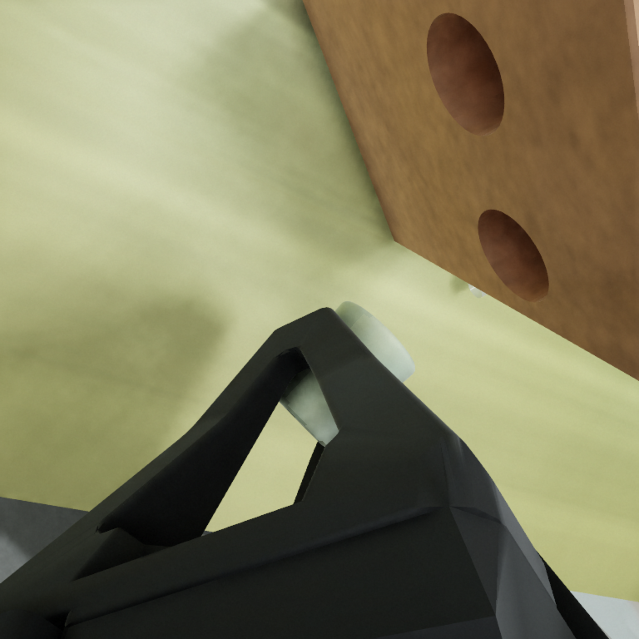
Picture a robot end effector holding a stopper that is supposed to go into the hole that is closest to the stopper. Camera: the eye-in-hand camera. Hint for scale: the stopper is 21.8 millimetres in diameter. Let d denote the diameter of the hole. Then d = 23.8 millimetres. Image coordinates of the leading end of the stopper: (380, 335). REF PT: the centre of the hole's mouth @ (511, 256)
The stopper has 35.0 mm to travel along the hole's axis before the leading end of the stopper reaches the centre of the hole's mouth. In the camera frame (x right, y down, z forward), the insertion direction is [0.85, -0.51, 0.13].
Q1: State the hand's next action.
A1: Swing the stopper's back end 14° up in the image, pivoting on its leading end. Then guide it straight in.
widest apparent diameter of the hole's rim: 106 px
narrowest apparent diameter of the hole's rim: 48 px
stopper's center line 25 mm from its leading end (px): (298, 416)
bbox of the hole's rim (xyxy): [478, 209, 548, 302]
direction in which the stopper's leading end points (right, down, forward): [0.71, -0.69, 0.16]
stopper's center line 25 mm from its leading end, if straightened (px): (281, 394)
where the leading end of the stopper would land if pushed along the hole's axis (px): (510, 256)
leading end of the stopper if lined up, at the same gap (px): (380, 335)
